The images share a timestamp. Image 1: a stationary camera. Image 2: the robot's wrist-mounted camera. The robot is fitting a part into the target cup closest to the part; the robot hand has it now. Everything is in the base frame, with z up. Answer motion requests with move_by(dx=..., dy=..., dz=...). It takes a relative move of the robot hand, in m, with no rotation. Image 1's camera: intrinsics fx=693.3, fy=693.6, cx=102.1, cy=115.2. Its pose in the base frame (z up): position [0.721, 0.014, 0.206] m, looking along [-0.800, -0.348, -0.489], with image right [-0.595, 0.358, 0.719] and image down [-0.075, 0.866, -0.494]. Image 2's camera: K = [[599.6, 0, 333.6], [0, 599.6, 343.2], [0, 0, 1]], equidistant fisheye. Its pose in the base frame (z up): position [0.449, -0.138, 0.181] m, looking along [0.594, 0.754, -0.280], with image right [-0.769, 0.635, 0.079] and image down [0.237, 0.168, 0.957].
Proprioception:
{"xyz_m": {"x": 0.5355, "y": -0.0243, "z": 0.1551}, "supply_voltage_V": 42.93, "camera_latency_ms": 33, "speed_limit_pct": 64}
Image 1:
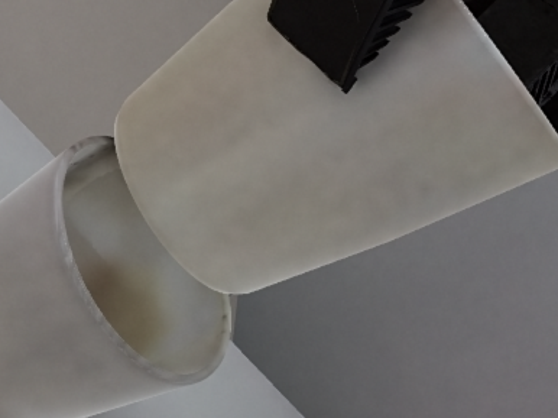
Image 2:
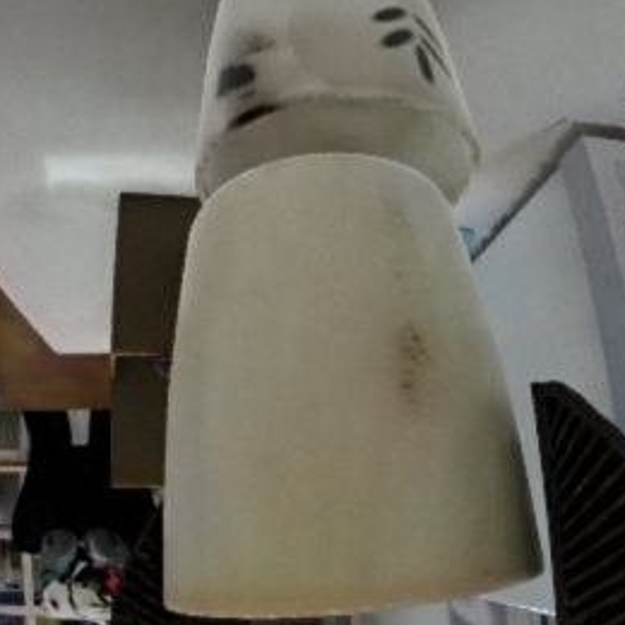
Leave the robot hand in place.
move_by(dx=0.0000, dy=0.0000, dz=0.0000)

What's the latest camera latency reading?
33 ms
